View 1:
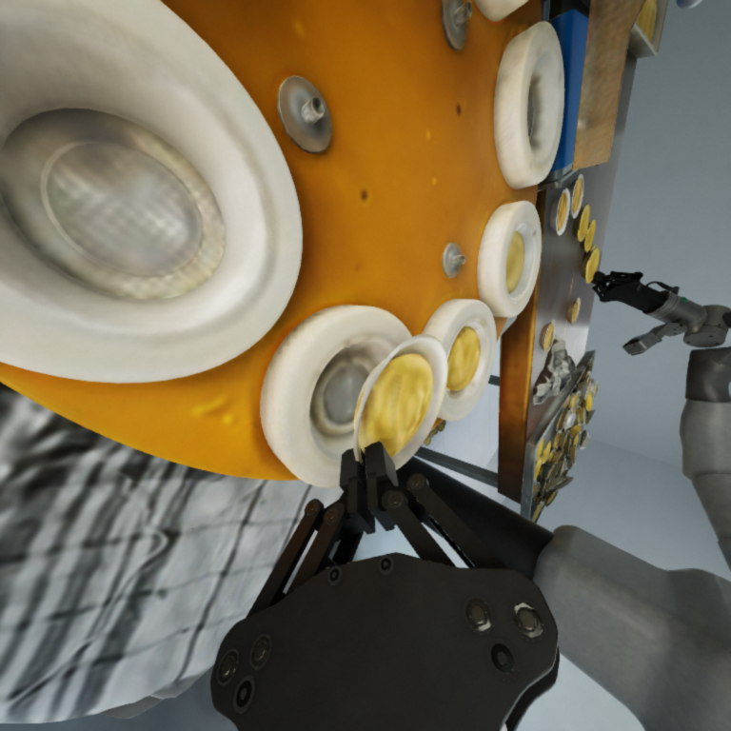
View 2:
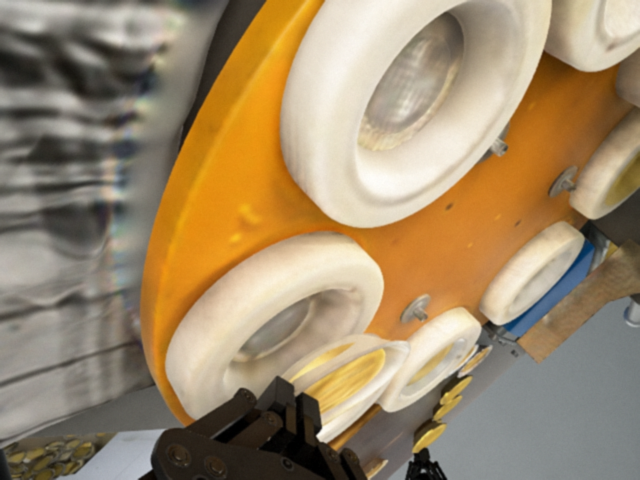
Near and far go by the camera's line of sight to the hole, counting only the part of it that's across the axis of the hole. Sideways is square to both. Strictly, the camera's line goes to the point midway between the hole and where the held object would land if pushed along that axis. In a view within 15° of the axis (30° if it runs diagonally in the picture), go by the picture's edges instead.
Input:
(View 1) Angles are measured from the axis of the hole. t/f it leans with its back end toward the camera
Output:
false
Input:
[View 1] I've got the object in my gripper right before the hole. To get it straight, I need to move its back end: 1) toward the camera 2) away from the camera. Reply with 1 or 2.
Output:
1
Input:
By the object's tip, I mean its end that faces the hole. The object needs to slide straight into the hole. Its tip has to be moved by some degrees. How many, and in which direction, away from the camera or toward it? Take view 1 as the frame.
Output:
6 degrees, away from the camera.
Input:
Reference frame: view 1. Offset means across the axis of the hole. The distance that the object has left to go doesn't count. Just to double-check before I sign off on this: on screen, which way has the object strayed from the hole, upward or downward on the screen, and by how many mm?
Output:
Upward, 6.4 mm
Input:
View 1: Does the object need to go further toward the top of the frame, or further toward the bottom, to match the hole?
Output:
Further toward the bottom
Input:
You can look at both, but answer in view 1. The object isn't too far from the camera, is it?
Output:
Yes, it is.
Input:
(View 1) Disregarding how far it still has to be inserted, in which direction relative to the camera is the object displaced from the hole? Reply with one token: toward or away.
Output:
away
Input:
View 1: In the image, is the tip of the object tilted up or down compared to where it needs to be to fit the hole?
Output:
up
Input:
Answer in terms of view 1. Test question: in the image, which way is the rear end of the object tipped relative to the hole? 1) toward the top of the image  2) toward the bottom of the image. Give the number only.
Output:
2
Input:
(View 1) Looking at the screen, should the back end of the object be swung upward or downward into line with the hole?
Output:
upward
